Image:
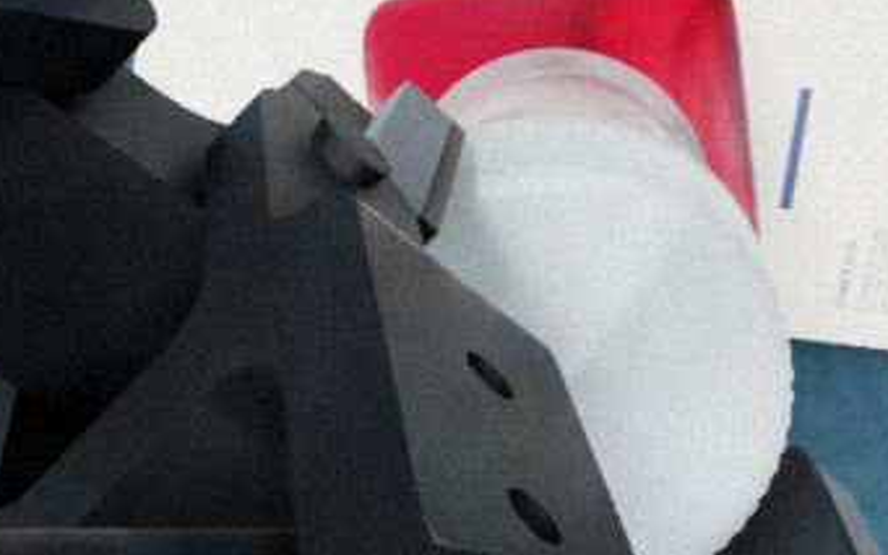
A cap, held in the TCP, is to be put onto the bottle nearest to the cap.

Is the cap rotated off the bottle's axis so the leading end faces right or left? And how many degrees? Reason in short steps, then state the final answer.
Leading end at [561, 322]
10 mm back along its center line: [557, 363]
If it were straight, that would be at [556, 361]
The difference has a component of 0.9 px right
At about 11.29 px/mm, that's 0.9 / 11.29 = 0.1 mm
Its back end leans asin(0.1 / 10) = 1° that way, so its leading end points left
Answer: left, 1 degree

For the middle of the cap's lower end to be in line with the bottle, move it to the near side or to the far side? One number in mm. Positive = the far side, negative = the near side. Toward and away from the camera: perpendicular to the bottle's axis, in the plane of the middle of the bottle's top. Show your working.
Leading end at [561, 322], bottle at [549, 250]
Gap along the axis ≈ 30.6 mm
Pushed straight on, it lands at [572, 231]
Its miss has a component of 21.8 px to the near side
Scale that way ≈ 8.3 px/mm
Offset = 21.8 / 8.3 = 2.6 mm
Answer: 2.6

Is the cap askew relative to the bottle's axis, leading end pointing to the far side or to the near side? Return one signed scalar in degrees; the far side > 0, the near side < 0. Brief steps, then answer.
Leading end at [561, 322]
10 mm back along its center line: [557, 363]
If it were straight, that would be at [556, 361]
The difference has a component of 1.7 px to the far side
At about 10.63 px/mm, that's 1.7 / 10.63 = 0.2 mm
Its back end leans asin(0.2 / 10) = 1° that way, so its leading end points to the near side
Answer: -1

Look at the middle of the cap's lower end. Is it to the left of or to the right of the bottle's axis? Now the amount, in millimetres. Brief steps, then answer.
Leading end at [561, 322], bottle at [549, 250]
Gap along the axis ≈ 30.6 mm
Pushed straight on, it lands at [572, 231]
Its miss has a component of 20.2 px right
Scale that way ≈ 8.65 px/mm
Offset = 20.2 / 8.65 = 2.3 mm
Answer: right, 2.3 mm
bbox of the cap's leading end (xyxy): [348, 111, 773, 519]
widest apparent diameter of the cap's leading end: 424 px
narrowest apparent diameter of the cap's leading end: 405 px
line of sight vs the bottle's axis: 17 degrees
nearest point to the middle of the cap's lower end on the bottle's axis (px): [533, 345]
